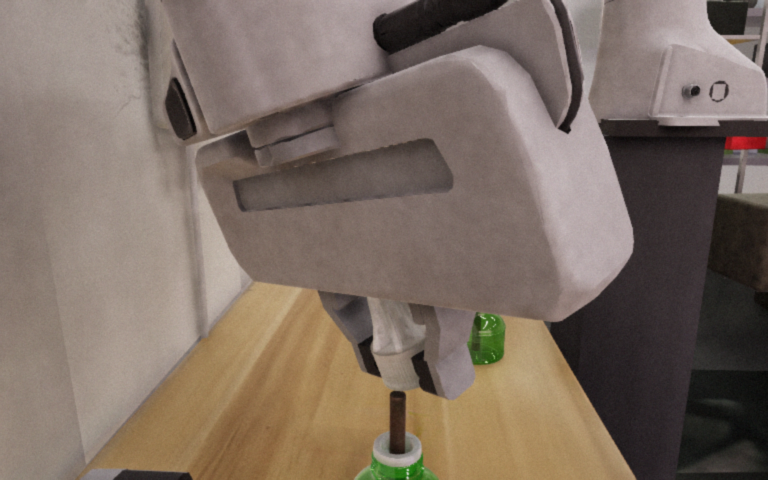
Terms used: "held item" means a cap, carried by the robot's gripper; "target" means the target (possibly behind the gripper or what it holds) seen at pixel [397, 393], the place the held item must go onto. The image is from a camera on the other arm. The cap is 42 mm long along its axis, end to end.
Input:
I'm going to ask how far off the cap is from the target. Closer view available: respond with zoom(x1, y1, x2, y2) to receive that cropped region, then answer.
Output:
zoom(350, 280, 490, 420)
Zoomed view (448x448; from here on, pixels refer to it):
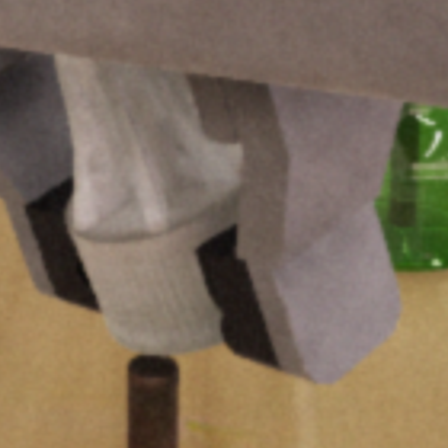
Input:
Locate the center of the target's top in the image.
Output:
(153,364)
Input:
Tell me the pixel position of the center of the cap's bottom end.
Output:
(207,288)
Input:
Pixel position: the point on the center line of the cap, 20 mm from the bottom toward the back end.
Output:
(155,161)
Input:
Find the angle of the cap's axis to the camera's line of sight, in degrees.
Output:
60
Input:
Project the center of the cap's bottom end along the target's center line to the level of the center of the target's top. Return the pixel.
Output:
(206,348)
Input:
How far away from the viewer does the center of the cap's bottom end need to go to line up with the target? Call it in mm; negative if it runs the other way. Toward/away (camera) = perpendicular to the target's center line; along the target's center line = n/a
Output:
-5
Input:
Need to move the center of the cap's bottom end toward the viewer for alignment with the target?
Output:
yes
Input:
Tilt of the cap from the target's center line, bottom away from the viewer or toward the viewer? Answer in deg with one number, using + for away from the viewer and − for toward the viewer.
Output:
4
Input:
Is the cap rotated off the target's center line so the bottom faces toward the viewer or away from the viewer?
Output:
away
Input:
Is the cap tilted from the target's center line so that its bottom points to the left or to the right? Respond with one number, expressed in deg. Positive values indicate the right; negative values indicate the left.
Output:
21
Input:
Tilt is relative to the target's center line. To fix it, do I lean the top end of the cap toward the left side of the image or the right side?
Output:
Right side
